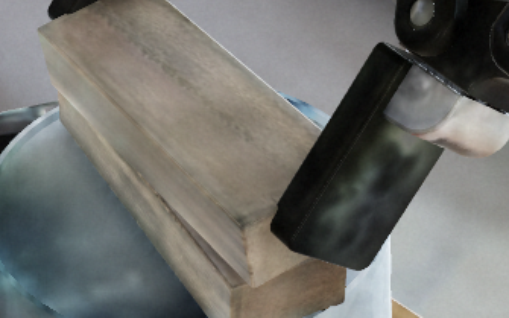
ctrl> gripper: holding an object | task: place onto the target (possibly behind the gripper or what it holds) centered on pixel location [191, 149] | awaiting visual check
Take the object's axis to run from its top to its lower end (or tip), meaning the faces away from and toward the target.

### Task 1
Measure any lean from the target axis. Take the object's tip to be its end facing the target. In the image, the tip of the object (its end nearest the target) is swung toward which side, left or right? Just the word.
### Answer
right

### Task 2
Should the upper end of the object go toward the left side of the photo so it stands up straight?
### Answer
No

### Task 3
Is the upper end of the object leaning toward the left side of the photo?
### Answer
Yes

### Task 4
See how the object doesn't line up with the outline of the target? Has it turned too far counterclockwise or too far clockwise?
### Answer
counterclockwise

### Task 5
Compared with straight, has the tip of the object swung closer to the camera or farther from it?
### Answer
farther

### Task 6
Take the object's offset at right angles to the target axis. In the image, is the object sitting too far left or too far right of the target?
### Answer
Right

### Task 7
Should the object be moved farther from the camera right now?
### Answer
Yes

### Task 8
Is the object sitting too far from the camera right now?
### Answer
No
